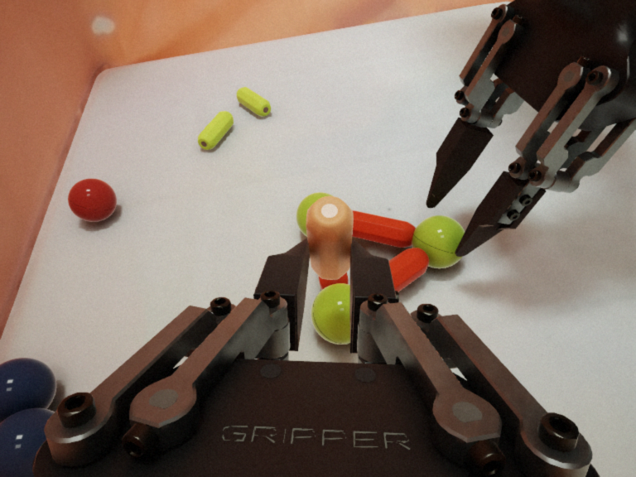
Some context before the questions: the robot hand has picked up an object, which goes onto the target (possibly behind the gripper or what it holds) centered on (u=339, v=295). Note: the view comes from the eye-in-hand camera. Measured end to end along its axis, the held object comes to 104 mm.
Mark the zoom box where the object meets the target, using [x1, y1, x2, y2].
[280, 200, 400, 320]
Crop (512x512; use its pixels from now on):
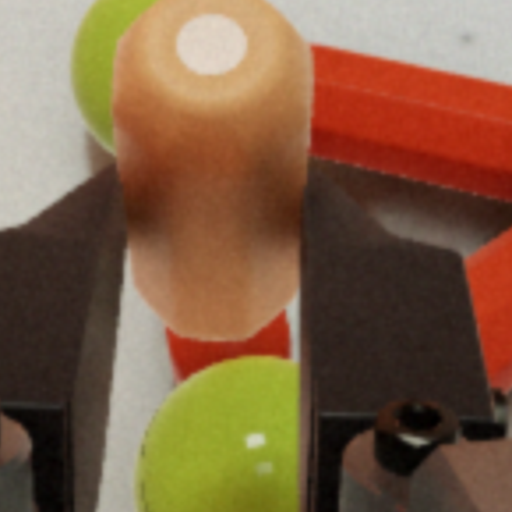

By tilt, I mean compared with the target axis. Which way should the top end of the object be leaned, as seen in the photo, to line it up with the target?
Left

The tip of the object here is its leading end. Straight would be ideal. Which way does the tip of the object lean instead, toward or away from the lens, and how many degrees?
Away from the lens, 17°

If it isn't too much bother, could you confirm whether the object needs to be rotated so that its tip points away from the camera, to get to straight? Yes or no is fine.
No

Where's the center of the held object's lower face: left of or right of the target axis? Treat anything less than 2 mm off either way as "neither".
Left

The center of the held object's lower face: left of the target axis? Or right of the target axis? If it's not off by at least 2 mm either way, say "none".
Left

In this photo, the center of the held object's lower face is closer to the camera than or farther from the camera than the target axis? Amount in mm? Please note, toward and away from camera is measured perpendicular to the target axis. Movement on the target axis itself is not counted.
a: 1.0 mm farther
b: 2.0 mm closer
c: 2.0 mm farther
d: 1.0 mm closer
b

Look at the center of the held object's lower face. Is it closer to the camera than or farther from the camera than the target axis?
Closer

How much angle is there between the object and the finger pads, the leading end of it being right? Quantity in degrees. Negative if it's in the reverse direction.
0

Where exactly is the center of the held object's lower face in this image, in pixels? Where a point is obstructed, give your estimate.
(219, 372)

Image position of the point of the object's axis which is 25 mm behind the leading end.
(217, 290)

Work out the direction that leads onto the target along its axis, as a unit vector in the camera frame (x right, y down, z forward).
[0.08, 0.69, 0.72]

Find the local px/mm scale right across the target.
7.8

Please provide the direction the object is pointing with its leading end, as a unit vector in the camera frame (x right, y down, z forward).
[0.04, 0.46, 0.89]

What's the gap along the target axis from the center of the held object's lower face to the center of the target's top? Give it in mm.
10.7 mm

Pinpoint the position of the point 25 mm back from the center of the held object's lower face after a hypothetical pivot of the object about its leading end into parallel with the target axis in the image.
(206, 237)

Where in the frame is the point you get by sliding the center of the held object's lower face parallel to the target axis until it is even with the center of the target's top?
(224, 424)

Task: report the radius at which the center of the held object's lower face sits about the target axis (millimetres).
4.4
